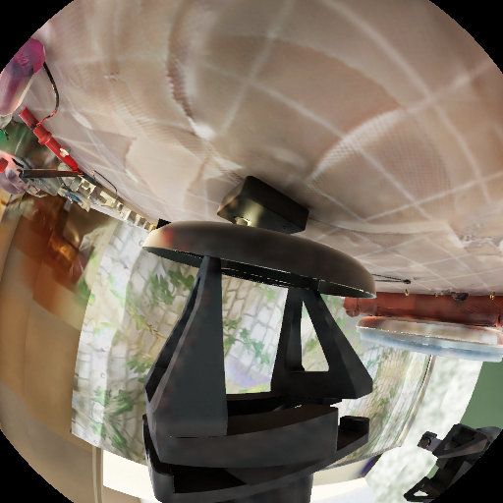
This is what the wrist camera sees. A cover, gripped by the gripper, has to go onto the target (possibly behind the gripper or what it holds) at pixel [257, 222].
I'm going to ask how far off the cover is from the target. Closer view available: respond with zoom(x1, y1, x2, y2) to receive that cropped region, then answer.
zoom(130, 60, 430, 360)
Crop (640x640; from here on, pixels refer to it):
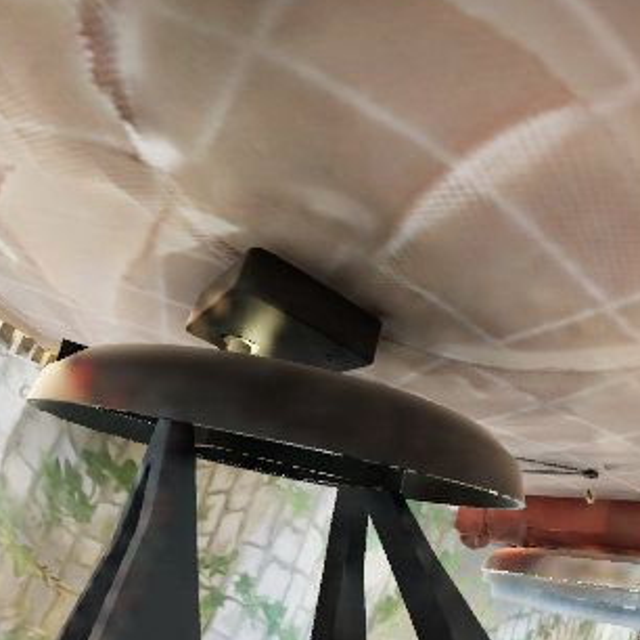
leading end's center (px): [274, 415]
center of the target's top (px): [272, 346]
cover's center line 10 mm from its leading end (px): [266, 452]
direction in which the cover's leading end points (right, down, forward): [0.21, -0.96, 0.17]
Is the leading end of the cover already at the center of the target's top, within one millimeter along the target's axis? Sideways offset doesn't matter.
no
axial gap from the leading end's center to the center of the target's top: 22 mm
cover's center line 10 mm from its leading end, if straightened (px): [263, 450]
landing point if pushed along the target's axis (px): [297, 342]
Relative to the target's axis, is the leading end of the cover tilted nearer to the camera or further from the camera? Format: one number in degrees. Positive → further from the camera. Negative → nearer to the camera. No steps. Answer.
-4.3
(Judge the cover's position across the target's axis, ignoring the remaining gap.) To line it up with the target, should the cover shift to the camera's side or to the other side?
the other side
